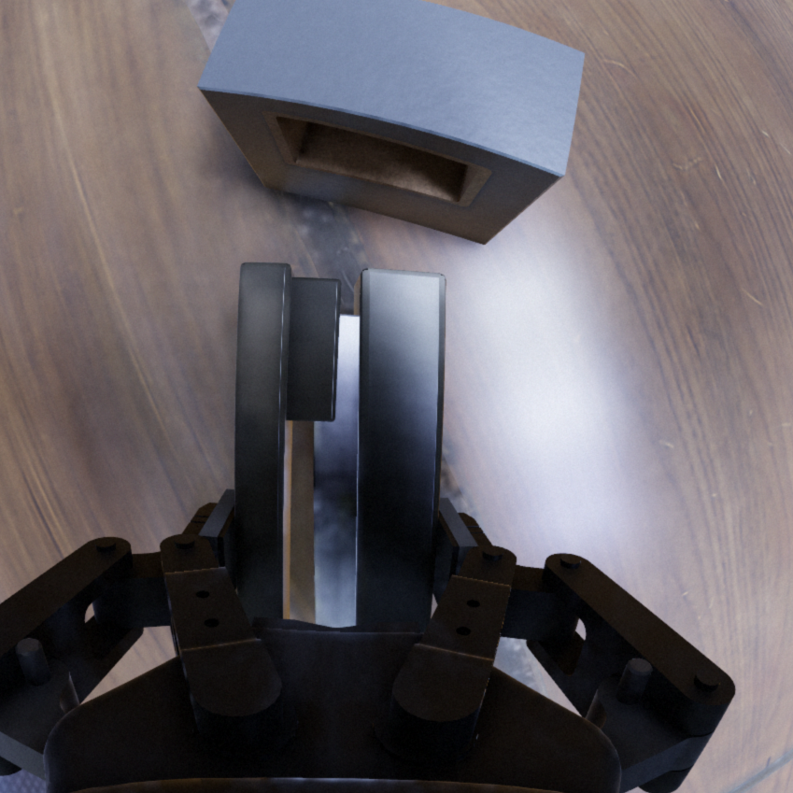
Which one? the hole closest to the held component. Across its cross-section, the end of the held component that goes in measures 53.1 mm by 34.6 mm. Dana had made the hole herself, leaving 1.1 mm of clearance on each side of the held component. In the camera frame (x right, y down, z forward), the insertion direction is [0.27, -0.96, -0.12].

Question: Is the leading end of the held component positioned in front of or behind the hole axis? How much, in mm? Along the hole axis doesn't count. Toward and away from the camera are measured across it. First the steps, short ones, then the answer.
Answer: Leading end at [342, 274], hole at [376, 161]
Gap along the axis ≈ 35.5 mm
Pushed straight in, it lands at [376, 161]
Its miss has a component of 0.5 px toward the viewer
Scale that way ≈ 1.19 px/mm
Offset = 0.5 / 1.19 = 0.4 mm
So: 0.4 mm in front
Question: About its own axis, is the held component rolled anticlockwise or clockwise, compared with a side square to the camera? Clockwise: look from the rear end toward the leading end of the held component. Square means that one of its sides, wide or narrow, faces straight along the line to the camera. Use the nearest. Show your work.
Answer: Across its leading end, its midline runs from [249, 271] to [434, 280]
Square to the camera, that would run from [250, 271] to [435, 280]
So it's rolled about 2° clockwise
So: clockwise
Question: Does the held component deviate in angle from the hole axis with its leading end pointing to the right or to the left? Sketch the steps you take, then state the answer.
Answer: Leading end at [342, 274]
50 mm back along its center line: [335, 450]
If it were straight, that would be at [296, 443]
The difference has a component of 38.7 px to the right
At about 3.48 px/mm, that's 38.7 / 3.48 = 11.1 mm
Its rear end leans asin(11.1 / 50) = 13° that way, so its leading end points to the left
So: left
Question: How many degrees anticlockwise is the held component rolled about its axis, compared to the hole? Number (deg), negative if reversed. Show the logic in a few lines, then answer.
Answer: Across its leading end, its midline runs from [249, 271] to [434, 280]
Matched to the hole, that would run from [251, 272] to [436, 279]
So it's rolled about 5° clockwise
So: -5
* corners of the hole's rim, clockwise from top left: [274, 115], [480, 166], [457, 204], [294, 163]
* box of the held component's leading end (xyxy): [239, 261, 449, 287]
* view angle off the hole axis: 69 degrees
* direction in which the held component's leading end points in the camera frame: [0.05, -0.99, -0.12]
